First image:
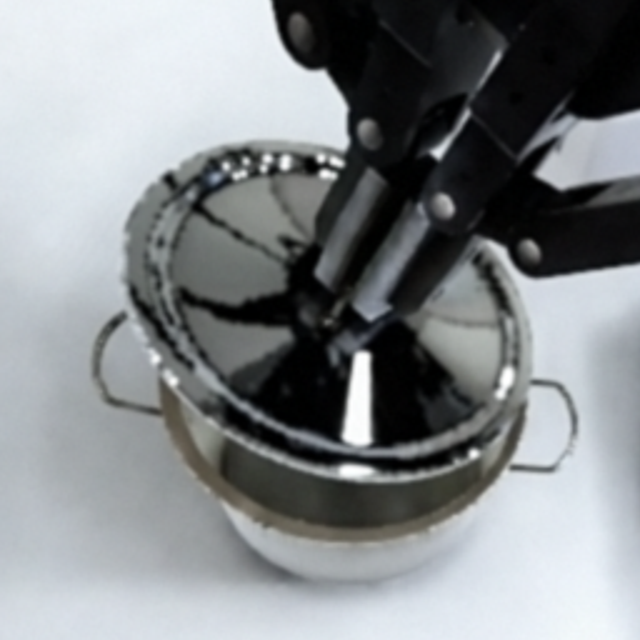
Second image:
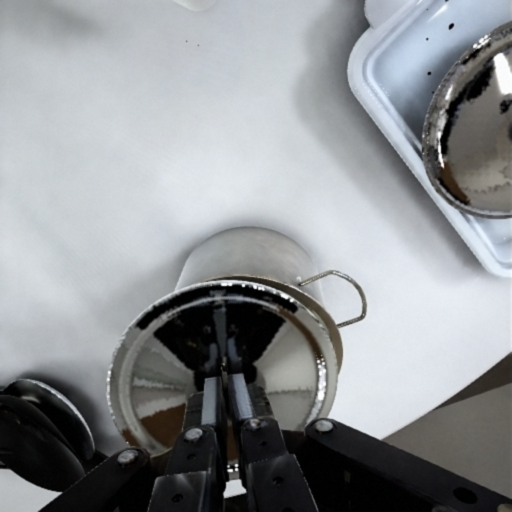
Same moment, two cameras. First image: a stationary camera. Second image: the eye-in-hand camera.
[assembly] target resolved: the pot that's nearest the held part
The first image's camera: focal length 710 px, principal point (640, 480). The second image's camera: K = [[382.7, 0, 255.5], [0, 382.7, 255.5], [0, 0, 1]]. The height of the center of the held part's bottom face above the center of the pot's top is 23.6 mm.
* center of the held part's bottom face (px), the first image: (356, 305)
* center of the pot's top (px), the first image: (359, 379)
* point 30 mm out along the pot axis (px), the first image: (359, 321)
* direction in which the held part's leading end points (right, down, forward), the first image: [-0.56, 0.38, 0.73]
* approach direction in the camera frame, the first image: [-0.34, 0.36, 0.87]
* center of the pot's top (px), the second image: (244, 359)
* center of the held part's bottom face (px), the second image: (226, 386)
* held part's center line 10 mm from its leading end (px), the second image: (227, 401)
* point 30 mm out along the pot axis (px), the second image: (240, 408)
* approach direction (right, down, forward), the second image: [0.03, -0.47, 0.88]
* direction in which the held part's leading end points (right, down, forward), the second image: [-0.12, -0.28, 0.95]
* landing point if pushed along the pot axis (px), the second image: (230, 349)
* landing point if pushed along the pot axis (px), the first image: (356, 352)
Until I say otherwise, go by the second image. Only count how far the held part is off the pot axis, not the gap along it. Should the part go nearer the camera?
No
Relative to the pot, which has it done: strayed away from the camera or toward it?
toward
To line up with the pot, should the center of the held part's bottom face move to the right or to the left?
right
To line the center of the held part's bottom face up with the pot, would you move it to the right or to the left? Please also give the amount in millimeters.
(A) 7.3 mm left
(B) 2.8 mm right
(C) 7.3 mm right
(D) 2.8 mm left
C
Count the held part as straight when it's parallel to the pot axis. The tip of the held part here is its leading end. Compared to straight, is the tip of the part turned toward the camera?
No
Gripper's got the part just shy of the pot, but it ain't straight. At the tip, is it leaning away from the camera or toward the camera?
Away
